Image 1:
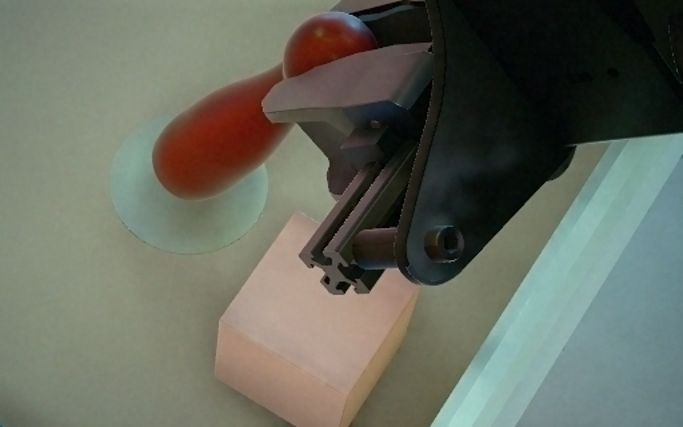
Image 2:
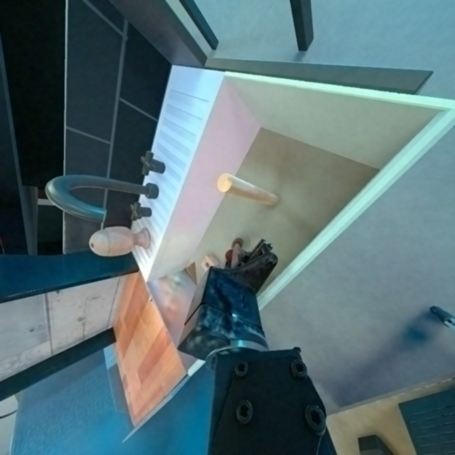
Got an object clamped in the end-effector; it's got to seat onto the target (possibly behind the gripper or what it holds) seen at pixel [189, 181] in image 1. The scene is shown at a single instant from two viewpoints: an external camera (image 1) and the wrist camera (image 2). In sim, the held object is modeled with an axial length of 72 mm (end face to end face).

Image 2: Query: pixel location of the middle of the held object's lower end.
(239, 242)
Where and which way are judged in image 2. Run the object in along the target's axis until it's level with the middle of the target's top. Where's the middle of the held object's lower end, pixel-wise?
(241, 241)
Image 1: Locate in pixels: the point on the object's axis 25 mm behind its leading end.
(240, 125)
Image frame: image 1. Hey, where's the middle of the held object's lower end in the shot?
(187, 164)
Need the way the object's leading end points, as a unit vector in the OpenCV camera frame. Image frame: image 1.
[-0.49, 0.29, 0.82]
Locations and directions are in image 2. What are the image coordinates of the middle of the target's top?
(241, 241)
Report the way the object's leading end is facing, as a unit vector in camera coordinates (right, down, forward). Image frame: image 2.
[0.23, -0.18, 0.96]
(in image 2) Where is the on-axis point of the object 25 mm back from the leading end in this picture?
(236, 246)
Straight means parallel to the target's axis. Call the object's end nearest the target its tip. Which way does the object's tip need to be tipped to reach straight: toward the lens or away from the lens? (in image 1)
Toward the lens, by 6.0°.
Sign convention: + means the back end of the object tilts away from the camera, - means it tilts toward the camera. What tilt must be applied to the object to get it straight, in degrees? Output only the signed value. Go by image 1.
+6.0
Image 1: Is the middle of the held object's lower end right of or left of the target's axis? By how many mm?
0.6 mm left
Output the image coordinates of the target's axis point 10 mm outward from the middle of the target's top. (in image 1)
(190, 160)
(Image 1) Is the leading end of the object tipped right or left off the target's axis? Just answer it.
Left
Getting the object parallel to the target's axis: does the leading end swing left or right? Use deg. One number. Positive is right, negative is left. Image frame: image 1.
+24.3
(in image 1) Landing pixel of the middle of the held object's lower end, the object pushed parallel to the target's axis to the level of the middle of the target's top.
(186, 181)
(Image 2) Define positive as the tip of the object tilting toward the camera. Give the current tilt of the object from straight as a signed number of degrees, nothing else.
-21.0
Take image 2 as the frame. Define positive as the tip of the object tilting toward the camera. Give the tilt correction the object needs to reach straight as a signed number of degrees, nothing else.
21.0
